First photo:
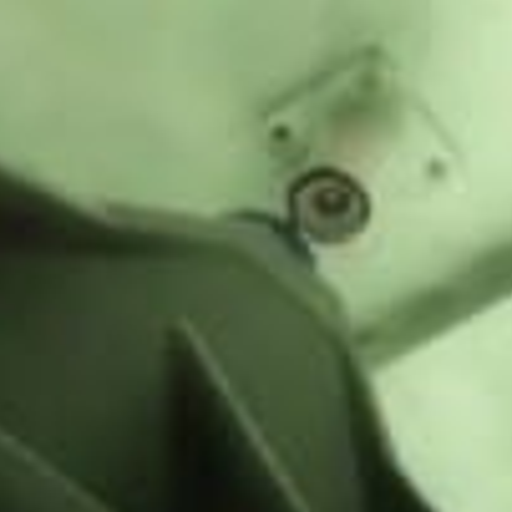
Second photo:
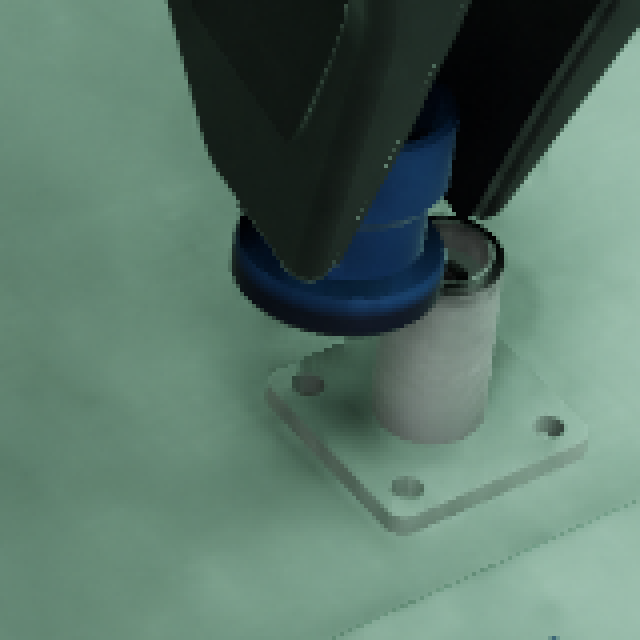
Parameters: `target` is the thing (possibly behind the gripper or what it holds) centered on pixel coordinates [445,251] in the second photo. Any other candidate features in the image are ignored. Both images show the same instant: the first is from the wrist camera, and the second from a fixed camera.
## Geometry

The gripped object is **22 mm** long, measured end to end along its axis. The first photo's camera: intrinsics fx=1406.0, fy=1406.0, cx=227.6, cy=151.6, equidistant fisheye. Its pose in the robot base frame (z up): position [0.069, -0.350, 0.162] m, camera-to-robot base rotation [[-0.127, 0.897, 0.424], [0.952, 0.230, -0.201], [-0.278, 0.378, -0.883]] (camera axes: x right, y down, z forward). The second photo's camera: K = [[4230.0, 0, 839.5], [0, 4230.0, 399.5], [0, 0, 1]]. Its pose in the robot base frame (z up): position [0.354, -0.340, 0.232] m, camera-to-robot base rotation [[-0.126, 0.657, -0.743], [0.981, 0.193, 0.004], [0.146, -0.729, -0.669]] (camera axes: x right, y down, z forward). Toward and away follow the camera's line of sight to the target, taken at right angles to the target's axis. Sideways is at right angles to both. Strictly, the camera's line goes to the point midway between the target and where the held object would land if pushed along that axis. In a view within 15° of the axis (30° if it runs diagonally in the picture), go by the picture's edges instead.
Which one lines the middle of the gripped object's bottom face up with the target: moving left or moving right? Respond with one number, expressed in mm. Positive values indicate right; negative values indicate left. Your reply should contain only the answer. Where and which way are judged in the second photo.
+7.3

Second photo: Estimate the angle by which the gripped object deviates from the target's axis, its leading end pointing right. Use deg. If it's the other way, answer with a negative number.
-2

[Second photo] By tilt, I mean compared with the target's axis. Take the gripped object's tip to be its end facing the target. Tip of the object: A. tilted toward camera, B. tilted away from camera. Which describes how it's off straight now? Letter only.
A

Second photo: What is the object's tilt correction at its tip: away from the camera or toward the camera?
The tip needs 6° away from the camera.

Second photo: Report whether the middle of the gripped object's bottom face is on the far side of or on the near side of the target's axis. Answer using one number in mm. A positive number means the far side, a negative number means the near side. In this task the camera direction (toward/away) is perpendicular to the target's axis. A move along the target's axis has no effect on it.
-7.1

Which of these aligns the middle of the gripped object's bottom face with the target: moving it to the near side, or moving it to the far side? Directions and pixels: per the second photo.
Far side
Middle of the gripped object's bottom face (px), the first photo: [250, 275]
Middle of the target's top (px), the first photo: [328, 208]
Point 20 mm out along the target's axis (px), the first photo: [278, 303]
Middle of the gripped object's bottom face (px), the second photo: [335, 278]
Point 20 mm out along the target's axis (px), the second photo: [470, 24]
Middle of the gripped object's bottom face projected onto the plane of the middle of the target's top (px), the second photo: [333, 308]
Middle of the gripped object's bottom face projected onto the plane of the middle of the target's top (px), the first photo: [257, 263]
